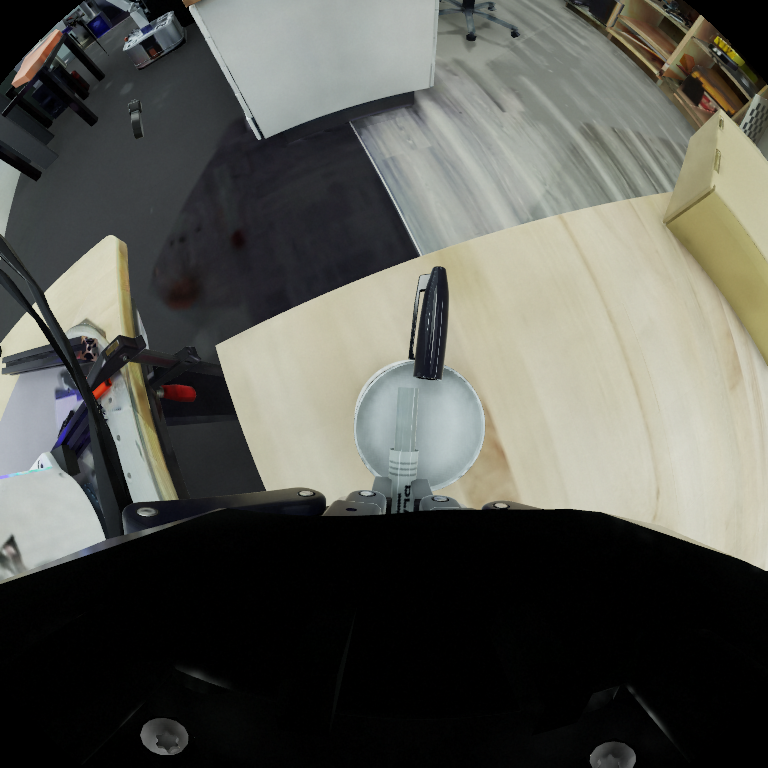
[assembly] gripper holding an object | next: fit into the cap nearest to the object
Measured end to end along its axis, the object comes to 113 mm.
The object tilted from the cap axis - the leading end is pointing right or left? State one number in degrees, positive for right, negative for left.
-4.1
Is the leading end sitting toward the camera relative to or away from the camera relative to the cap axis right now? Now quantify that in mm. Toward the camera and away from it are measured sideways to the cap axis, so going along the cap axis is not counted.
Can't tell exactly from this view: probably between 20 mm toward and 4 mm away. A closer look or another angle would help.
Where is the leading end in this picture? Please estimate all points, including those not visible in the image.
[408, 388]
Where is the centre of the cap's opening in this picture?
[427, 378]
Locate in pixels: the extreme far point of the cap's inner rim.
[426, 379]
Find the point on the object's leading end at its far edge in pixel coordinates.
[408, 388]
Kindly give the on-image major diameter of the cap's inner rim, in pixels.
24 px
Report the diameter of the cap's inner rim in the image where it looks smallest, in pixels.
2 px
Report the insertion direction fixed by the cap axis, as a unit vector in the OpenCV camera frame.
[0.13, -0.99, 0.04]
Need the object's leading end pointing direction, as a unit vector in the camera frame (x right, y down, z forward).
[0.06, -1.00, 0.06]
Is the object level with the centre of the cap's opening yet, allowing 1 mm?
No
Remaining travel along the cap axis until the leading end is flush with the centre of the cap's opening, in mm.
5 mm
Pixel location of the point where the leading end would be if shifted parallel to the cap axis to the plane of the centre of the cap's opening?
[409, 376]
